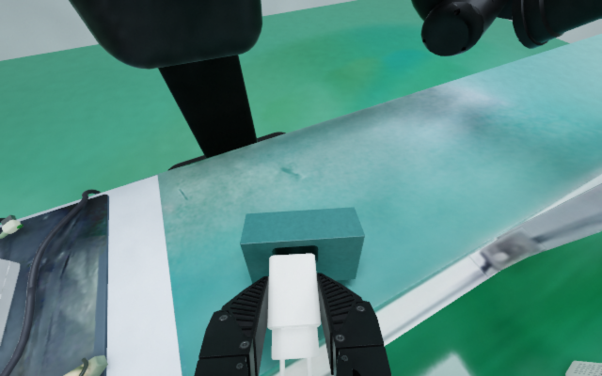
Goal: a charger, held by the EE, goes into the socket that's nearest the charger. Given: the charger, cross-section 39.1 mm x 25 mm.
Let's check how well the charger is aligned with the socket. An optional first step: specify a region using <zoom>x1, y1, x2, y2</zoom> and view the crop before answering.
<zoom>180, 146, 410, 376</zoom>
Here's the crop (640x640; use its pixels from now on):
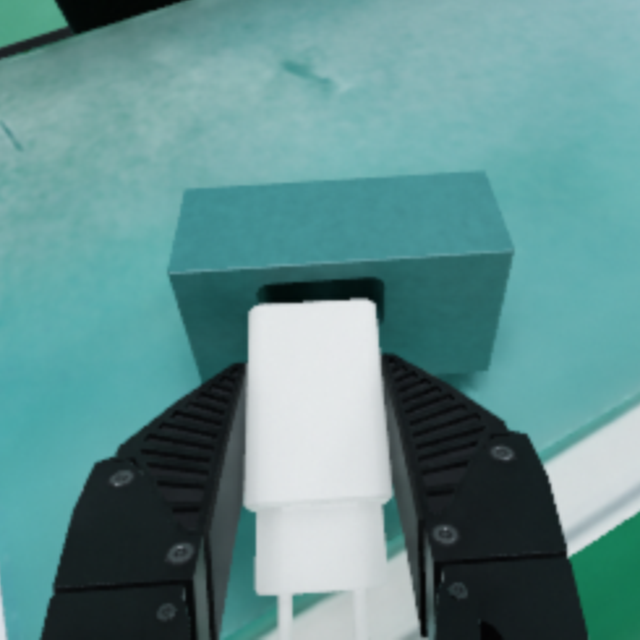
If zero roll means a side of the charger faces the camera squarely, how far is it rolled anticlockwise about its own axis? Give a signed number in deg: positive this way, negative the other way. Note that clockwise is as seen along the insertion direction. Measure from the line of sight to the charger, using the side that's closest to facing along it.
1
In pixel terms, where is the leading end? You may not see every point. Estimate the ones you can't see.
(313,313)
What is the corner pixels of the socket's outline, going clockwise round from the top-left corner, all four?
(255,284), (385,276), (384,327), (264,335)
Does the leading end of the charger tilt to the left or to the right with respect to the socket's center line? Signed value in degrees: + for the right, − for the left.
0
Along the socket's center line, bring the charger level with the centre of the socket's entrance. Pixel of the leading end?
(312,301)
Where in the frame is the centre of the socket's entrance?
(322,306)
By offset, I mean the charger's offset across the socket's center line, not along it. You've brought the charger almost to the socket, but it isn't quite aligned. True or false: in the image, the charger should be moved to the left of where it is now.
False
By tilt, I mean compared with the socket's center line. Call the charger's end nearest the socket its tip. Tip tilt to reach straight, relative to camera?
18° away from the camera.
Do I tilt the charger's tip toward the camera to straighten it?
No.
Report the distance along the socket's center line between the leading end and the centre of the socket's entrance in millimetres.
4.3 mm
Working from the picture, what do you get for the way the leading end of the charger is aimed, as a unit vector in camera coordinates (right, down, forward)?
[-0.06, -0.81, 0.58]
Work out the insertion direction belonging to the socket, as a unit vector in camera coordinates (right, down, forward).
[-0.06, -0.59, 0.80]
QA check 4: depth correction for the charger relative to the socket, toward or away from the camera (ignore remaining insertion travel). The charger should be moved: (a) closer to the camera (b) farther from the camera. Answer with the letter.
b
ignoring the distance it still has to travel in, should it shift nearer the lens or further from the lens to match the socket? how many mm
further from the lens, 2.9 mm
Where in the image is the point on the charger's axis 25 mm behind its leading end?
(315,397)
